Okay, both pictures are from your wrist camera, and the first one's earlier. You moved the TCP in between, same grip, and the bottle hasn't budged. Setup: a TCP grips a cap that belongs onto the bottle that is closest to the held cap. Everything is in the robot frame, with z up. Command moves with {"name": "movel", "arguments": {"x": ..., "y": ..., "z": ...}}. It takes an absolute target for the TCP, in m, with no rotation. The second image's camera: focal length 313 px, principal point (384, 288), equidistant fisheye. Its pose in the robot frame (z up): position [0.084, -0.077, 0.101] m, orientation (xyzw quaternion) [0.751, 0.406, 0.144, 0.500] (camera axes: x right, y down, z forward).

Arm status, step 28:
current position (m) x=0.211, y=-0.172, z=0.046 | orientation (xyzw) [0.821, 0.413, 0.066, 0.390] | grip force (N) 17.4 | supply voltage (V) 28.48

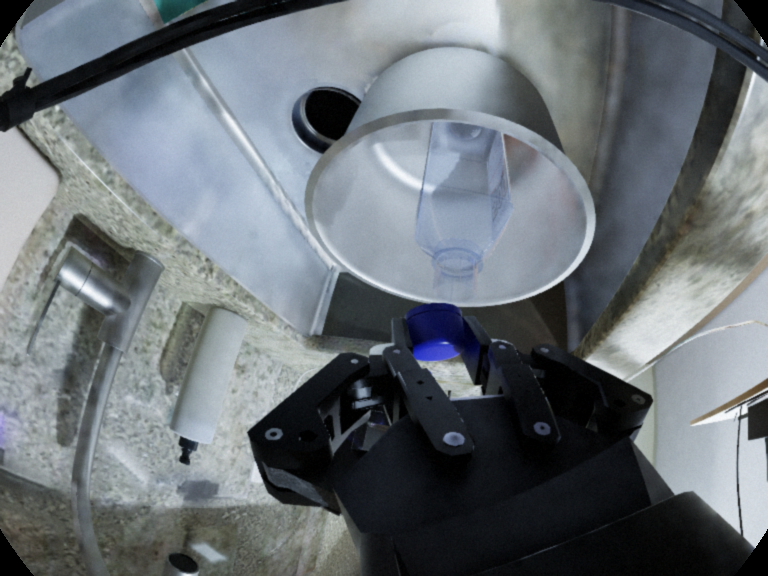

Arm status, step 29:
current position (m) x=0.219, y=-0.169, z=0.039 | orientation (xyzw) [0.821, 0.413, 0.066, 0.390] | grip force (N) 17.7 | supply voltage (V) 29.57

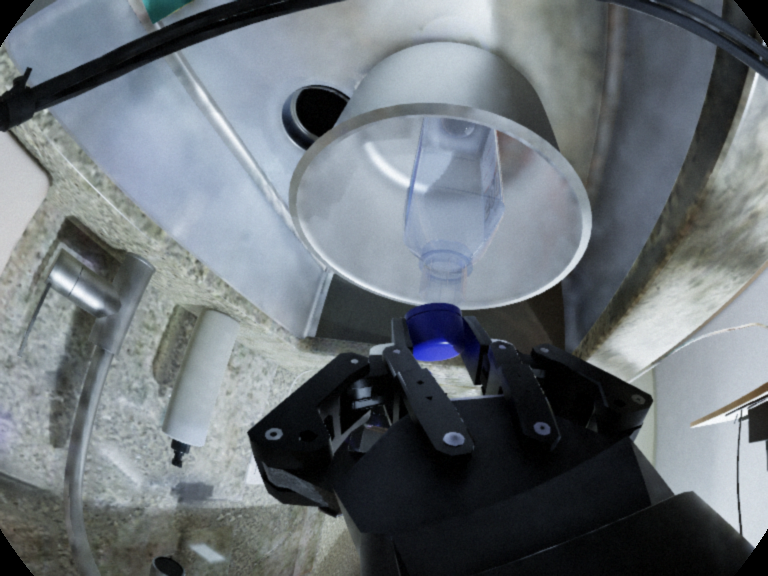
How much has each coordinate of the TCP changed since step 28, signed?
x=0.008, y=0.003, z=-0.007
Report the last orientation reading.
[0.821, 0.413, 0.066, 0.390]
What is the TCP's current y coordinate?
-0.169
